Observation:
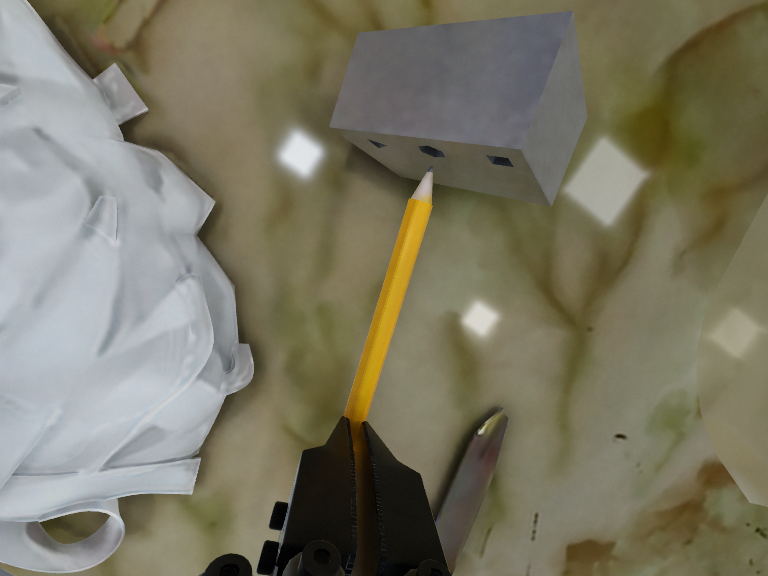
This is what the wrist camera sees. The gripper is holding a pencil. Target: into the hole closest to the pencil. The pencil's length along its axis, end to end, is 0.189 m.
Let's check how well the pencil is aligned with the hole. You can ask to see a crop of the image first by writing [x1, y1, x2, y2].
[360, 110, 530, 280]
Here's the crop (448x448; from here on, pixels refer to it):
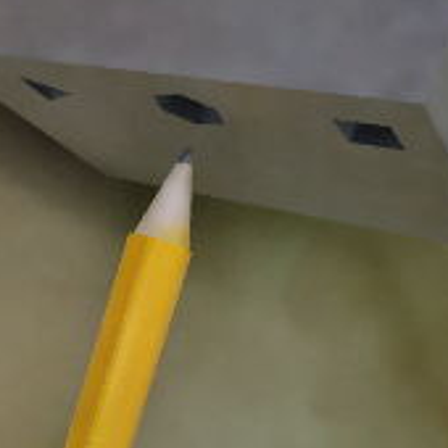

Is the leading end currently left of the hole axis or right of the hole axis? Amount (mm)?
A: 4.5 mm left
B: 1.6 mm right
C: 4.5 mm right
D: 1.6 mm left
B

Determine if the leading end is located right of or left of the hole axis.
right
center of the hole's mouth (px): [188, 110]
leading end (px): [189, 148]
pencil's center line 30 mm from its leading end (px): [114, 394]
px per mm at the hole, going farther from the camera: 2.6
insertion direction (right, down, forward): [0.33, -0.94, -0.12]
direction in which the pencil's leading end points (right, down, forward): [0.29, -0.95, -0.14]
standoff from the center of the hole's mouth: 4.3 mm
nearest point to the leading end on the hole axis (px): [176, 145]
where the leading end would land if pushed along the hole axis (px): [202, 112]
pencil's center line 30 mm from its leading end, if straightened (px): [104, 391]
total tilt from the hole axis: 3°
